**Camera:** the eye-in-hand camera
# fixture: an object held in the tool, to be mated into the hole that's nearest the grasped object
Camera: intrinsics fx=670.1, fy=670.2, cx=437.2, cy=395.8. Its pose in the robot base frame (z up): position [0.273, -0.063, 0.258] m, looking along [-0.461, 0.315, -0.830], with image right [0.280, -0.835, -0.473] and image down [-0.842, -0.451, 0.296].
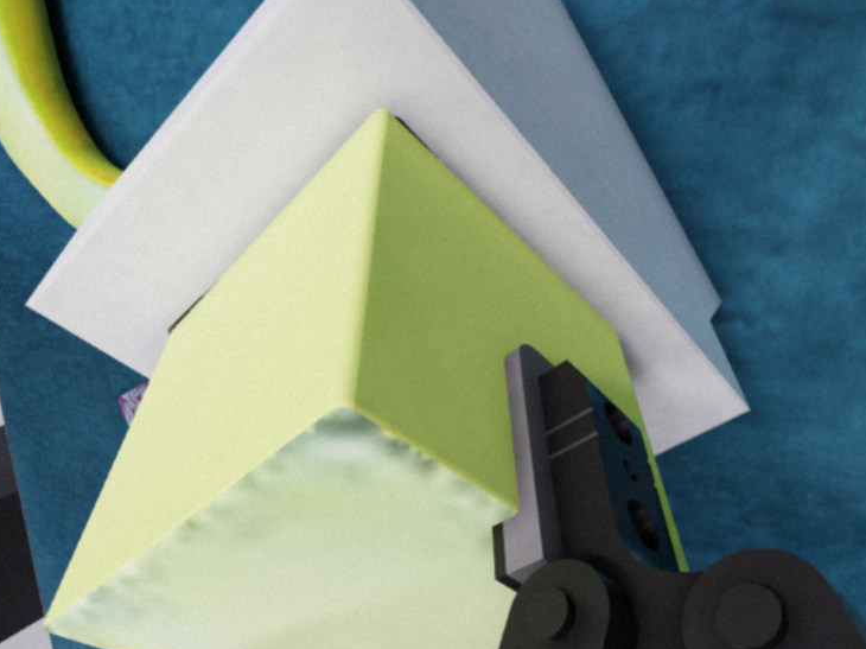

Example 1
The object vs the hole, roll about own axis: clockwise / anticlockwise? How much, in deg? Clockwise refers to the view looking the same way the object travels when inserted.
anticlockwise, 3°

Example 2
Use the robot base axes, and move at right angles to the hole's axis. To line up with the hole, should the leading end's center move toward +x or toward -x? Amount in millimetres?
-x, 3.2 mm

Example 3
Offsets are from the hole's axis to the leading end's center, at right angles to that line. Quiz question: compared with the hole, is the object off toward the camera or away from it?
Toward it

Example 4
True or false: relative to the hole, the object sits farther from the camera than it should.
False

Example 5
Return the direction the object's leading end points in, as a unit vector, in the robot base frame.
[0.28, 0.54, -0.79]

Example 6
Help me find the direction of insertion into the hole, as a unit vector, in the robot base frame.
[0.27, 0.54, -0.79]

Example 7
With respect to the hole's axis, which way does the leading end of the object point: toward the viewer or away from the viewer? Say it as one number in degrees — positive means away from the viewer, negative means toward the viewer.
0

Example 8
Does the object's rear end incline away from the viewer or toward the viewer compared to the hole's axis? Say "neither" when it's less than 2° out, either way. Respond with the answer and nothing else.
neither
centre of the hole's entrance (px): (393, 340)
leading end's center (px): (393, 329)
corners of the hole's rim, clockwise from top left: (162, 331), (394, 111), (618, 348), (393, 479)
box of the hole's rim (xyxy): [162, 111, 618, 479]
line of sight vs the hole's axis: 41°
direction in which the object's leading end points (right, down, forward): [0.00, -0.72, 0.70]
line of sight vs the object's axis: 40°

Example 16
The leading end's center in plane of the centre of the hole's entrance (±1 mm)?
yes
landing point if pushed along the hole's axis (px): (394, 328)
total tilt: 0°
